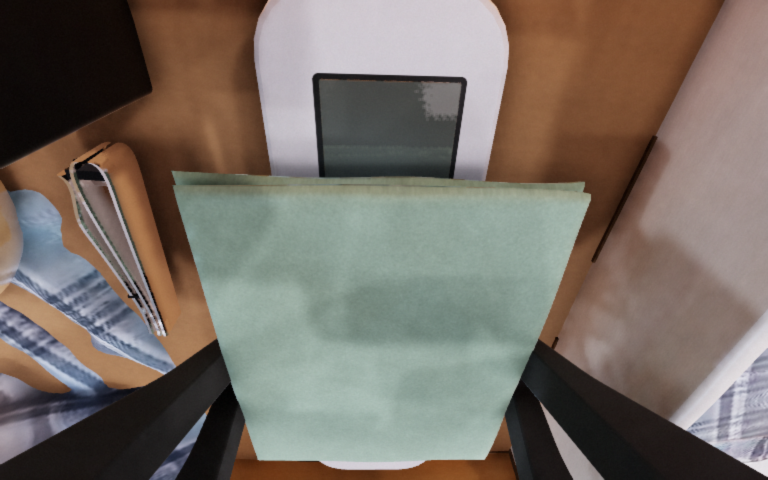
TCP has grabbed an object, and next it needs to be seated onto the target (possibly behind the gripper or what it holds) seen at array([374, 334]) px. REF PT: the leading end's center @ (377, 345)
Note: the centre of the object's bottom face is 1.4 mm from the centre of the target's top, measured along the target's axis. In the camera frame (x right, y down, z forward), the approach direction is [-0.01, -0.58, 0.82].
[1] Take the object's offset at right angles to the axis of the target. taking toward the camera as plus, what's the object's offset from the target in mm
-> -3 mm

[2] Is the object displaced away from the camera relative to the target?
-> Yes
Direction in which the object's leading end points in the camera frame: [-0.01, -0.60, 0.80]
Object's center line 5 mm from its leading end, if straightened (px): (377, 362)

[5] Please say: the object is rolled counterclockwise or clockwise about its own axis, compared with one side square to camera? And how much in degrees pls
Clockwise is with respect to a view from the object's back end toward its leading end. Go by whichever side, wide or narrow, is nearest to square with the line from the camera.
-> Clockwise, 1°

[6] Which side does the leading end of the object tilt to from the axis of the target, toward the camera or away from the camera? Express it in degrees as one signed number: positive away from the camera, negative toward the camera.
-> -1

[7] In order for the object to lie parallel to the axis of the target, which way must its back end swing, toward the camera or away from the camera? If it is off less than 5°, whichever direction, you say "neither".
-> neither
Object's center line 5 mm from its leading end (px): (377, 362)
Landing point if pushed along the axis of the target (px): (377, 341)
